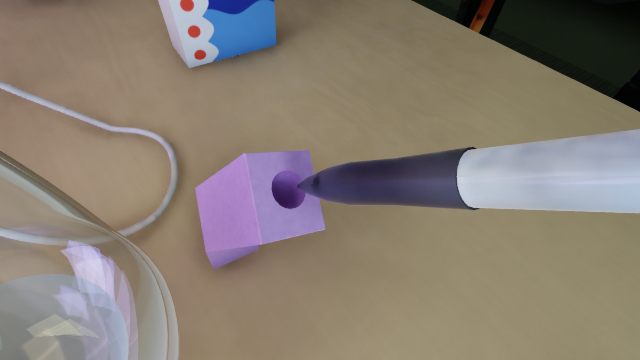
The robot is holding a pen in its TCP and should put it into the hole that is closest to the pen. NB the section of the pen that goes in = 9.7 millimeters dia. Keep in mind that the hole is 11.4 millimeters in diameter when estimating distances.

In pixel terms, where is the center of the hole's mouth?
(289, 189)

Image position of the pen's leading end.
(299, 186)

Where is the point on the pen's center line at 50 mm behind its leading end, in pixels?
(470, 178)

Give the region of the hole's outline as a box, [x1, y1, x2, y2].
[271, 170, 305, 208]

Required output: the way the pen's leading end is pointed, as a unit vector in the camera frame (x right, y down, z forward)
[-0.58, 0.04, 0.81]

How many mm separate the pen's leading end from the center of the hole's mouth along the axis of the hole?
6.2 mm

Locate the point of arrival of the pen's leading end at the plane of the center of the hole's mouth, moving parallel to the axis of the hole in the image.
(288, 190)
